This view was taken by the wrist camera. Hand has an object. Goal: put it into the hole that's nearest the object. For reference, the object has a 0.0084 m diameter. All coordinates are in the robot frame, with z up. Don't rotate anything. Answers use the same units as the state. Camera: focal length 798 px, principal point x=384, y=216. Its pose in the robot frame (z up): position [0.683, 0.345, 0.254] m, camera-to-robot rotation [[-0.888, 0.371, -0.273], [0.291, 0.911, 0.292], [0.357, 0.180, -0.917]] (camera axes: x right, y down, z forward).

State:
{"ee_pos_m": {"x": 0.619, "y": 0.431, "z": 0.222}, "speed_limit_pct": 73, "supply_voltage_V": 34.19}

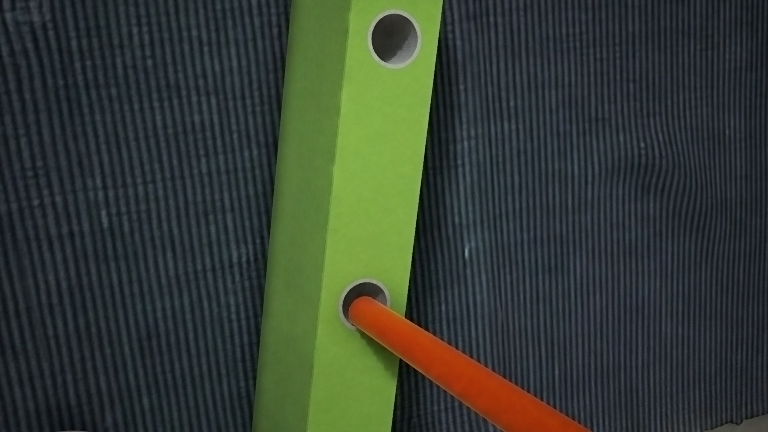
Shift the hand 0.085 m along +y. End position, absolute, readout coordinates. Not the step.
{"x": 0.619, "y": 0.516, "z": 0.222}

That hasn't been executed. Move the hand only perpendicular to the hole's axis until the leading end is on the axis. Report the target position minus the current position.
{"x": -0.001, "y": -0.001, "z": 0.000}
